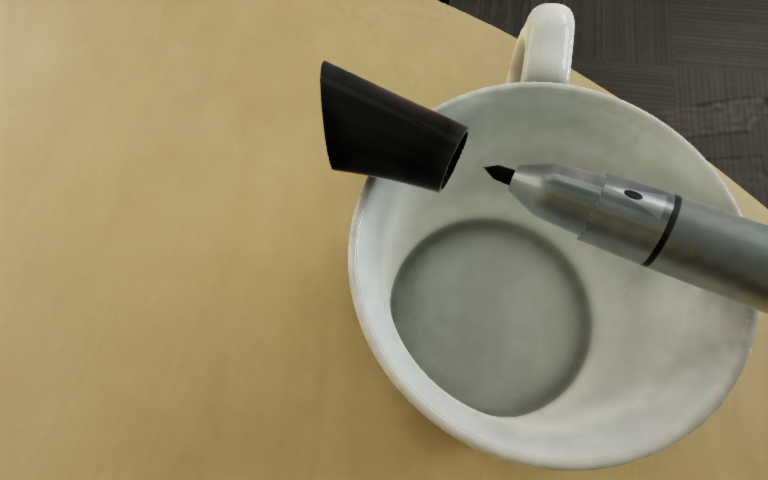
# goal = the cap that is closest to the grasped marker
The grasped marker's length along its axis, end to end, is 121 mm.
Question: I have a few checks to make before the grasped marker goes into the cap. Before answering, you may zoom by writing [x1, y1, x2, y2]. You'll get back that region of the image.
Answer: [360, 50, 600, 290]
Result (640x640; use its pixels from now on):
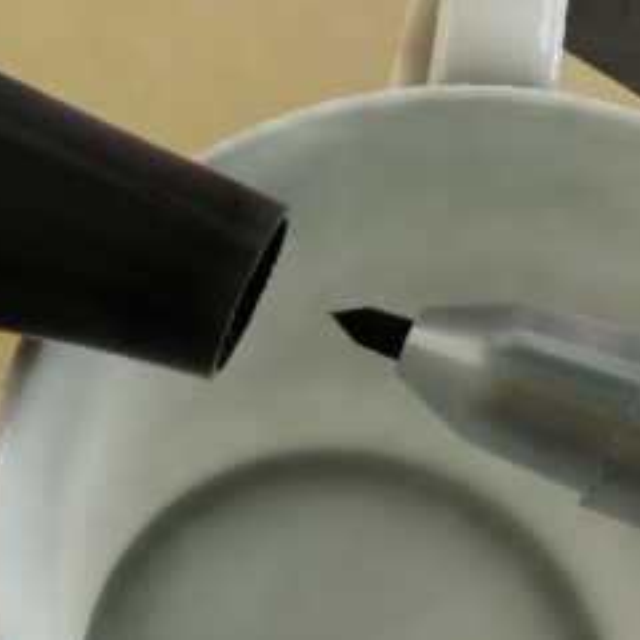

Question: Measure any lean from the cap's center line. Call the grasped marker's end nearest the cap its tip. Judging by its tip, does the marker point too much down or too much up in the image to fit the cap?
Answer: down

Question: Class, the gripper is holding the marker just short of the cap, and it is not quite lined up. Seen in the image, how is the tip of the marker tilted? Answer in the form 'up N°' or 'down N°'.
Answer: down 4°

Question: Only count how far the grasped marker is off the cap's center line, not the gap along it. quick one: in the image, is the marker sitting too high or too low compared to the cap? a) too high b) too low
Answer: a

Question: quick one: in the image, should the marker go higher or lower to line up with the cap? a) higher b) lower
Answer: b

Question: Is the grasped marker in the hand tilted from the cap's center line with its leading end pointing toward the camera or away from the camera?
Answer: away

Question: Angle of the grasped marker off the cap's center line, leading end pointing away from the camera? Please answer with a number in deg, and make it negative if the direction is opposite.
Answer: +6
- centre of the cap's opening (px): (250, 295)
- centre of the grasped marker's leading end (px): (328, 312)
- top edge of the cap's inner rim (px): (287, 217)
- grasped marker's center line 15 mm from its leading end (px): (505, 376)
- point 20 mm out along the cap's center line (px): (472, 394)
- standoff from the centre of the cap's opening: 6.6 mm
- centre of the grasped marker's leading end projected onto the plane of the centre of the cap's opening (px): (256, 280)
